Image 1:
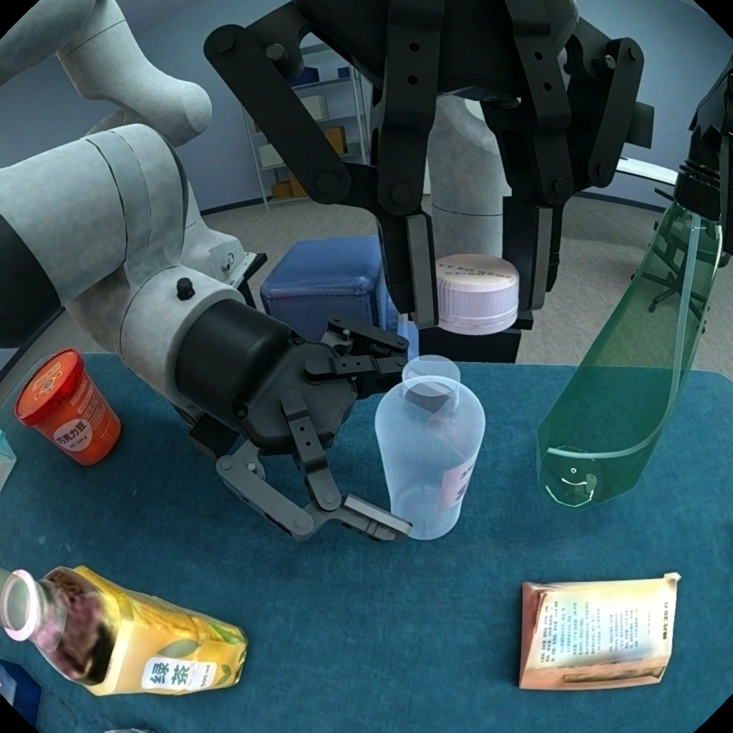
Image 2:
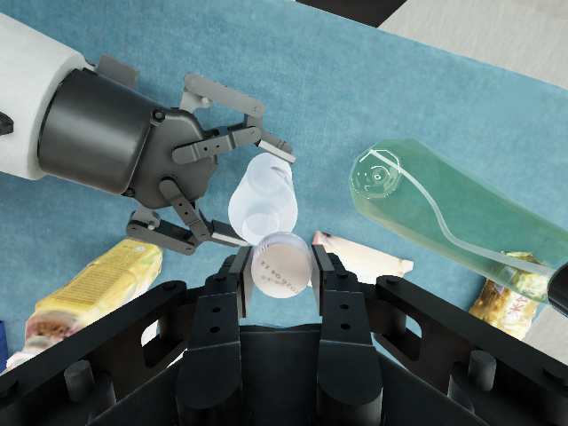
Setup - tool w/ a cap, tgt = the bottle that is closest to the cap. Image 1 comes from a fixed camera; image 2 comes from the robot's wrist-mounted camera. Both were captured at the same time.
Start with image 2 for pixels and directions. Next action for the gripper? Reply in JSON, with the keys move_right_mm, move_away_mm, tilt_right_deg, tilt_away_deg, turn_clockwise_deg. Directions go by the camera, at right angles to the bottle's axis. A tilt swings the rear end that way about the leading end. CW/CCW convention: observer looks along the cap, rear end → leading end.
{"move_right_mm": -14.5, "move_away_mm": -3.0, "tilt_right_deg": 1, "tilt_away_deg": 7, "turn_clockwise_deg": 0}
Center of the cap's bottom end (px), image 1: (472, 311)
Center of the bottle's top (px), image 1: (431, 374)
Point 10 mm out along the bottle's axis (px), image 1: (431, 356)
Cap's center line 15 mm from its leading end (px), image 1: (472, 272)
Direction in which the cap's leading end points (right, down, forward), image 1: [0.14, 0.80, 0.59]
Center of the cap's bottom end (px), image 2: (281, 258)
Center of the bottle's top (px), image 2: (260, 230)
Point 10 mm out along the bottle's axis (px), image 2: (259, 236)
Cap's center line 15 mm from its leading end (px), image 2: (282, 269)
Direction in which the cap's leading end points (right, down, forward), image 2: [-0.01, -0.21, 0.98]
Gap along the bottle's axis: 33 mm
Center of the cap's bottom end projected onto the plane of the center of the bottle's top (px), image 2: (281, 235)
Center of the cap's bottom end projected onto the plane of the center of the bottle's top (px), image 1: (465, 375)
